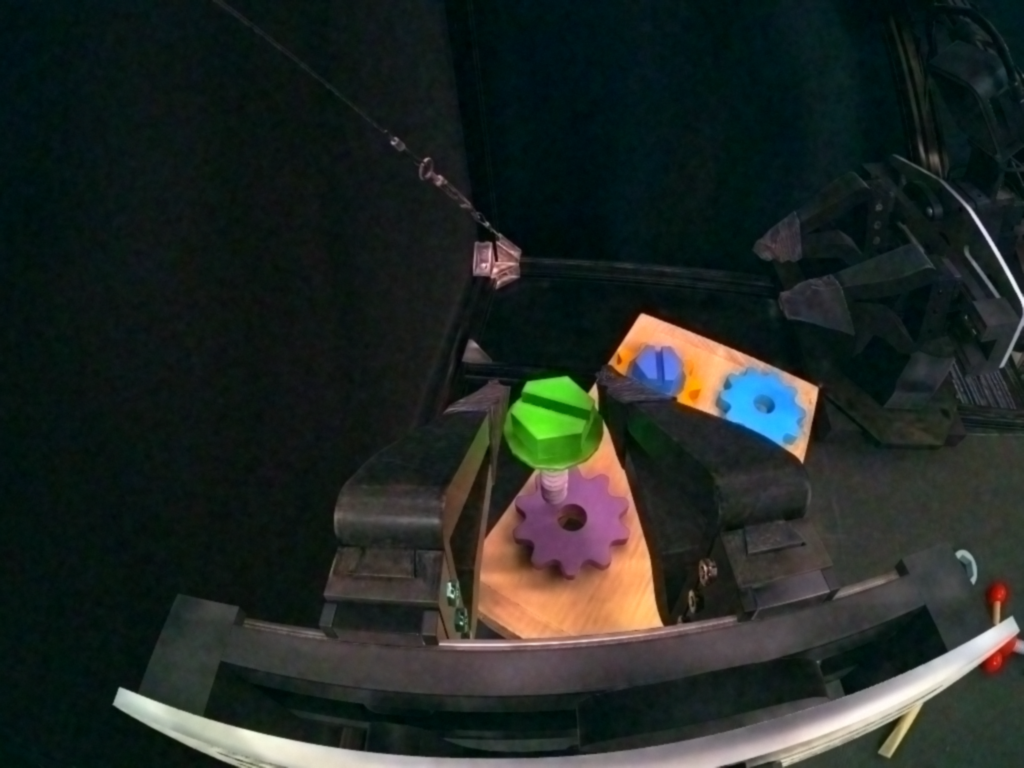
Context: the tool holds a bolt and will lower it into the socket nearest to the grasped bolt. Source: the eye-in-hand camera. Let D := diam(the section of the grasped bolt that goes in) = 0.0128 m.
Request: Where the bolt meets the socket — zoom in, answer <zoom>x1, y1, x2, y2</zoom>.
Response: <zoom>490, 420, 630, 560</zoom>
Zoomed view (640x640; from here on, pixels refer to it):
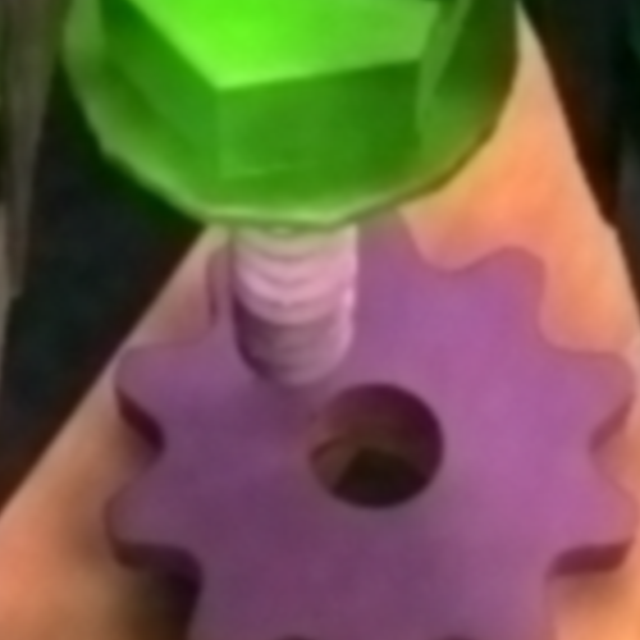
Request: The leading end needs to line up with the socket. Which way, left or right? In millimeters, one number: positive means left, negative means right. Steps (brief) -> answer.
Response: Leading end at (293, 336), socket at (374, 444)
Gap along the axis ≈ 14.8 mm
Pushed straight in, it lands at (293, 399)
Its miss has a component of 82.9 px left
Scale that way ≈ 10.17 px/mm
Offset = 82.9 / 10.17 = 8.2 mm
Answer: -8.2
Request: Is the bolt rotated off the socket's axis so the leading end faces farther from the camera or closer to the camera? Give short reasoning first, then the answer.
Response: Leading end at (293, 336)
50 mm back along its center line: (290, 21)
If it were straight, that would be at (289, 40)
The difference has a component of 18.7 px farther from the camera
At about 11.44 px/mm, that's 18.7 / 11.44 = 1.6 mm
Its top leans asin(1.6 / 50) = 2° that way, so its leading end points closer to the camera
Answer: Closer
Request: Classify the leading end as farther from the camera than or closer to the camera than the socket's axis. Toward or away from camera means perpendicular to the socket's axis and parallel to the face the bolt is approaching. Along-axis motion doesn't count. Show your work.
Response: Leading end at (293, 336), socket at (374, 444)
Gap along the axis ≈ 14.8 mm
Pushed straight in, it lands at (293, 399)
Its miss has a component of 42.8 px farther from the camera
Scale that way ≈ 9.27 px/mm
Offset = 42.8 / 9.27 = 4.6 mm
Answer: Farther
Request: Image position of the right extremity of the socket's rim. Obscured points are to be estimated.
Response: (443, 445)
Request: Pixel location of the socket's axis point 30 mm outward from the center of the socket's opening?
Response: (385, 311)
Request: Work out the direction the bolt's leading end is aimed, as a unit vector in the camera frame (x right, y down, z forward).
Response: [0.08, 0.65, 0.75]
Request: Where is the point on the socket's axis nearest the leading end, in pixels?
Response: (380, 383)
